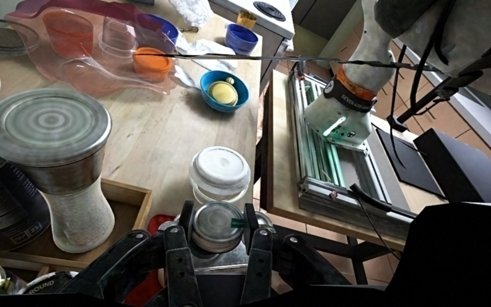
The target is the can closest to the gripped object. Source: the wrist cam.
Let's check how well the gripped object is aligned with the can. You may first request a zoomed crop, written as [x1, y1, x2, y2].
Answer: [130, 167, 270, 307]
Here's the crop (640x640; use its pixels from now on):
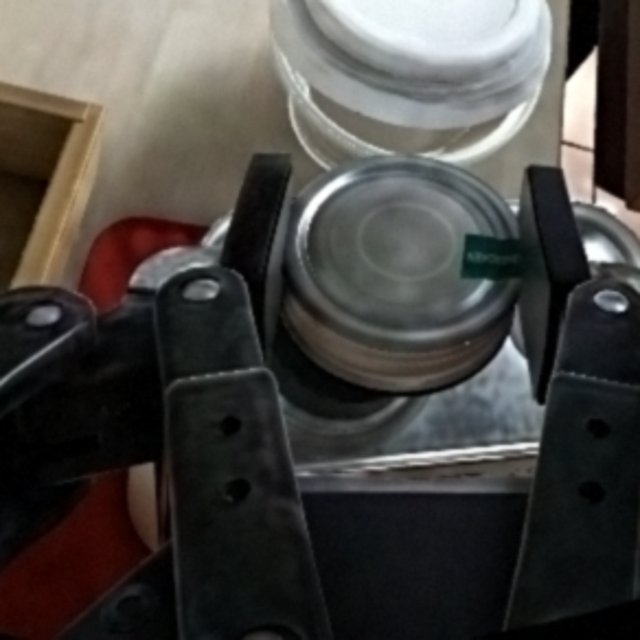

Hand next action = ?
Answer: Swing the gripped object's tail end 11° right and 19° down in the image, pivoting on its bottom. Shift the gripped object 2.1 mm right and 10.6 mm up in the image. Then guide it straight on.

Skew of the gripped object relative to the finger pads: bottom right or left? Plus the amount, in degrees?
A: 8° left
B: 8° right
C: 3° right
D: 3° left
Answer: D
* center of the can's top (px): [354, 309]
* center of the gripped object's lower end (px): [397, 289]
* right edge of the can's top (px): [439, 321]
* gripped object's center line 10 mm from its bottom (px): [404, 251]
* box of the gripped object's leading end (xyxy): [274, 200, 515, 397]
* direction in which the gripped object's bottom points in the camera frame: [-0.19, 0.84, 0.50]
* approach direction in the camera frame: [-0.39, 0.59, 0.70]
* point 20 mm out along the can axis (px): [381, 275]
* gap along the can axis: 40.8 mm
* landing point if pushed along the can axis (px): [338, 359]
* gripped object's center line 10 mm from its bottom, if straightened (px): [414, 269]
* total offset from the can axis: 10.9 mm
